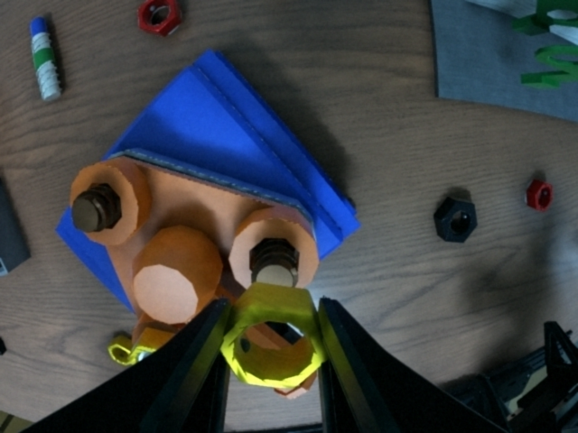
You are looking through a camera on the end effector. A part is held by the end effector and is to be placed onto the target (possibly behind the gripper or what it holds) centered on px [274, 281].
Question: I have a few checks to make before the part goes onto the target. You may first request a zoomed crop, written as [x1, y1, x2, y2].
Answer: [180, 220, 340, 380]
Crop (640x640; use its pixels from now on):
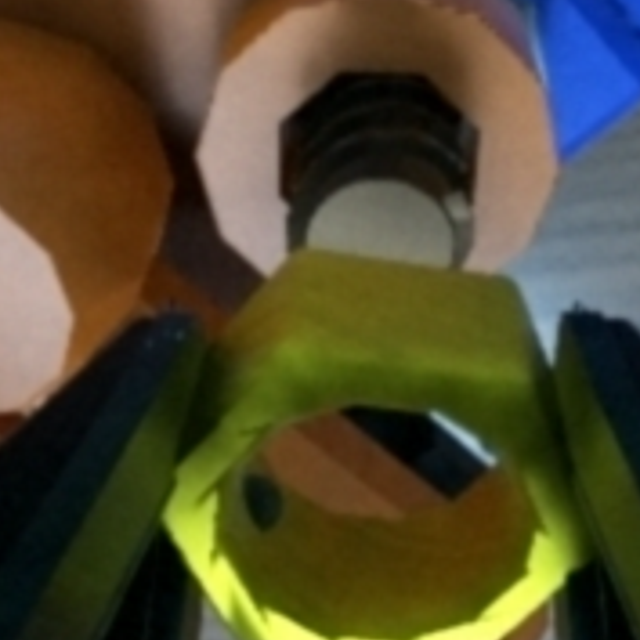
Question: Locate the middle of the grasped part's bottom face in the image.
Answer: x=378, y=413
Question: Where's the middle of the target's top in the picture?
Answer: x=380, y=246
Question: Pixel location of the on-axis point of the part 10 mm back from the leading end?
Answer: x=376, y=484
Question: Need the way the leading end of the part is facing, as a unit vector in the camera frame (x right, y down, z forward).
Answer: [-0.03, -0.23, 0.97]
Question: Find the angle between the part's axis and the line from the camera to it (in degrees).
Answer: 33.8
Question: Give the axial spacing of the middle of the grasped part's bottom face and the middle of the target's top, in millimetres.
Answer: 28
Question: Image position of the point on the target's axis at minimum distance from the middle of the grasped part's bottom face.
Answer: x=381, y=412
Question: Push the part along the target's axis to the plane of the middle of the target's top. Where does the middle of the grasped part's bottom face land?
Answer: x=378, y=247
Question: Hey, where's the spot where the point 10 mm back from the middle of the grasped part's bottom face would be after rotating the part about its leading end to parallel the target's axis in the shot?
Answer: x=379, y=491
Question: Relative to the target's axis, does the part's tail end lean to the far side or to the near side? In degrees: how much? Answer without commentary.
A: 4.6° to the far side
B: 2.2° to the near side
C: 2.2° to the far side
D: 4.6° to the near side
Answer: D
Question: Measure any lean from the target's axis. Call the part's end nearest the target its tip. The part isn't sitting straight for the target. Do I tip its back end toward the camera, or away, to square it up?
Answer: Away
